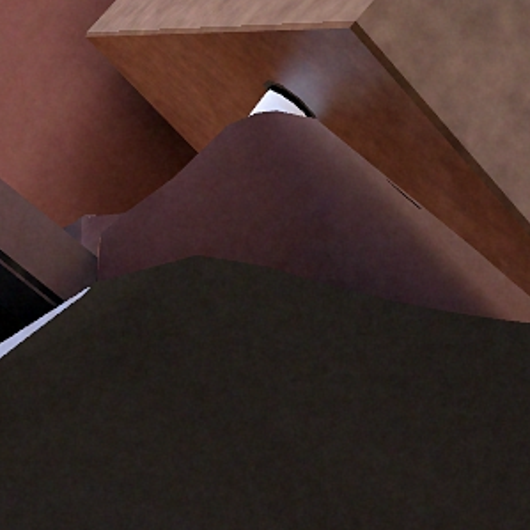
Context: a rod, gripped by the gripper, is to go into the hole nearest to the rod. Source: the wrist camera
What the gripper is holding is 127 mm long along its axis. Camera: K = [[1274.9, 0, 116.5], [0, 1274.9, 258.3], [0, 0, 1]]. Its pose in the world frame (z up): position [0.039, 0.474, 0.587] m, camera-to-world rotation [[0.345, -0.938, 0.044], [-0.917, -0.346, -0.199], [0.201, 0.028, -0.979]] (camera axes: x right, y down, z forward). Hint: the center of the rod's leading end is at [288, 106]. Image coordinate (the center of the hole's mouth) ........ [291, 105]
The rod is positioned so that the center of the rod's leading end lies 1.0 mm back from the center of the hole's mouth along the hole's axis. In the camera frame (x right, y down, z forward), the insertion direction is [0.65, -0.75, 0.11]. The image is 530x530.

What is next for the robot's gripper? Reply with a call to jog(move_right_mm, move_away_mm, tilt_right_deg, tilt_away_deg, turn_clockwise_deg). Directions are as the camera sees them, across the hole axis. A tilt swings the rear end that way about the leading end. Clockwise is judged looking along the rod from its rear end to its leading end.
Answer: jog(0.2, 2.4, -4, -5, 0)
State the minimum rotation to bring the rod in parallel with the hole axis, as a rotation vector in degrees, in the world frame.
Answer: [2, 4, -5]
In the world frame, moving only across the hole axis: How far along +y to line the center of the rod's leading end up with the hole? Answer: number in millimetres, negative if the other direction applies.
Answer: -0.6
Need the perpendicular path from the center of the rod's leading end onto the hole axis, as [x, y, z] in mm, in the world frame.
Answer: [-0.2, -0.6, -2.3]
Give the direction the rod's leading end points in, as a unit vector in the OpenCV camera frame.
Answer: [0.61, -0.79, 0.02]
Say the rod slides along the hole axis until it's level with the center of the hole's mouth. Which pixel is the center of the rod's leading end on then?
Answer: [294, 98]
